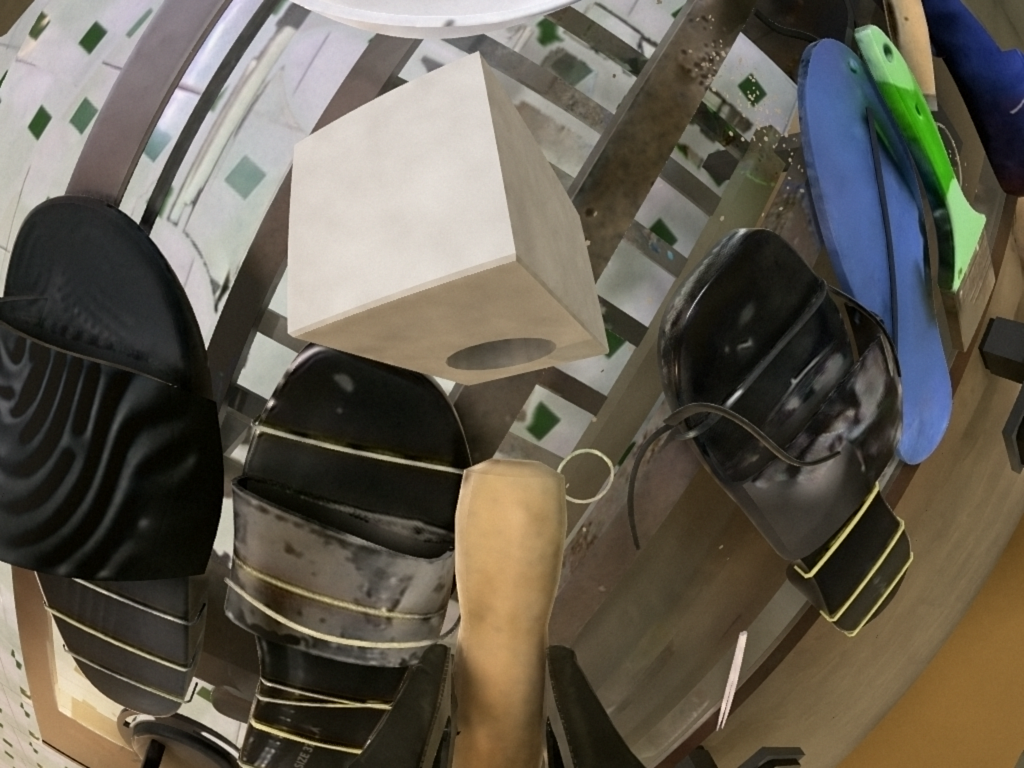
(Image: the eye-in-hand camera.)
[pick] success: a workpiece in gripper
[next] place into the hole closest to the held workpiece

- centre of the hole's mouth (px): (501, 355)
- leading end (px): (515, 460)
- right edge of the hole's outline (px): (556, 347)
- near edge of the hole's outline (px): (499, 339)
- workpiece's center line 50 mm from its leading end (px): (500, 685)
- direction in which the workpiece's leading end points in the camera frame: [0.06, -0.99, 0.10]
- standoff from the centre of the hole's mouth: 22.6 mm
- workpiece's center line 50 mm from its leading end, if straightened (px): (551, 692)
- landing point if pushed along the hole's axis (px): (498, 351)

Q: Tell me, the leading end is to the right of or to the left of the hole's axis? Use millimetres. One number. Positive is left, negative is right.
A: 0.4

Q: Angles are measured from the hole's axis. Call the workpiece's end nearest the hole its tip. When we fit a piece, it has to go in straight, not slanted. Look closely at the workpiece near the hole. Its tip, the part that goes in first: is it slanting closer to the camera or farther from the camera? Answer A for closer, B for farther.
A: A

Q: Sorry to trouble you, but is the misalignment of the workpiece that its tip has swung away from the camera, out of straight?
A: No

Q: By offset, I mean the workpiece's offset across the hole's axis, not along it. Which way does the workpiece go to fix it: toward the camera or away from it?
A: Away from the camera, 3.9 mm.
